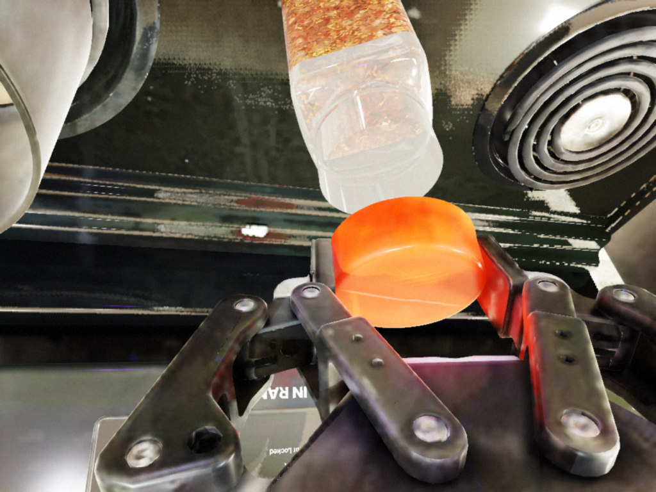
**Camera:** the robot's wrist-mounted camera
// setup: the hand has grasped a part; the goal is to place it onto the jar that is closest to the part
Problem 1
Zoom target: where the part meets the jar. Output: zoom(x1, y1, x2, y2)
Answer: zoom(270, 60, 520, 310)
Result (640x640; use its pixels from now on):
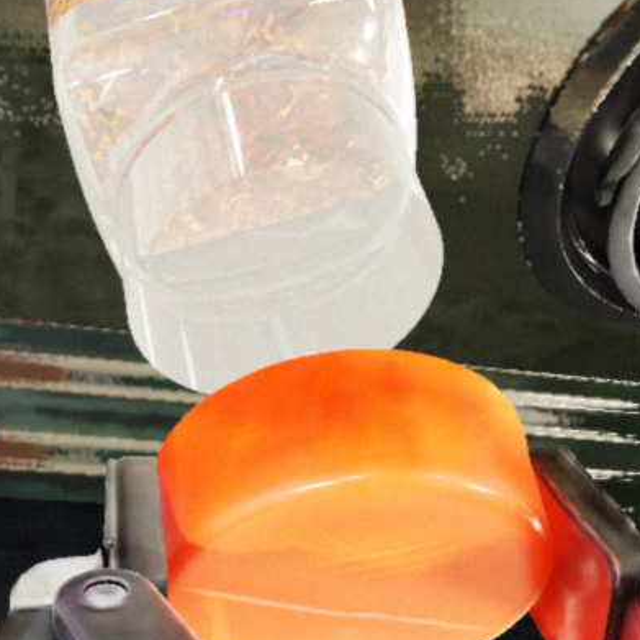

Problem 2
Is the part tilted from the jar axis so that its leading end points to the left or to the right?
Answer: Right

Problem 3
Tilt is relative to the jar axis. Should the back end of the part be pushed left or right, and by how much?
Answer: Right, 4.3°

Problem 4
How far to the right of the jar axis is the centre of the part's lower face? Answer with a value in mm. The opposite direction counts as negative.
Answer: 0.1

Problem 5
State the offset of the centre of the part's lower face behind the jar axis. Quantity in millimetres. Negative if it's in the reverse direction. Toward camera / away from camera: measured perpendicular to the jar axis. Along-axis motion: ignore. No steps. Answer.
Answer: 12.0

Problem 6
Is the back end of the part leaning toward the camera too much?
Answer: Yes

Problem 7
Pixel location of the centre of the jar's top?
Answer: (285, 294)

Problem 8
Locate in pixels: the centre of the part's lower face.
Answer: (333, 474)

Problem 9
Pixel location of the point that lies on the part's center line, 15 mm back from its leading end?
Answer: (347, 557)

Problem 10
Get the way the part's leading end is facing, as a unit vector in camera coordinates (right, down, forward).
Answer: [-0.03, -0.79, 0.61]

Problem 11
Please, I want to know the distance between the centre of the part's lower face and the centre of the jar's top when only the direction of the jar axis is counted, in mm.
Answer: 27.3

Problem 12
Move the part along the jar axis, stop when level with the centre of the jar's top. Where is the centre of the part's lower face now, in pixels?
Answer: (298, 343)
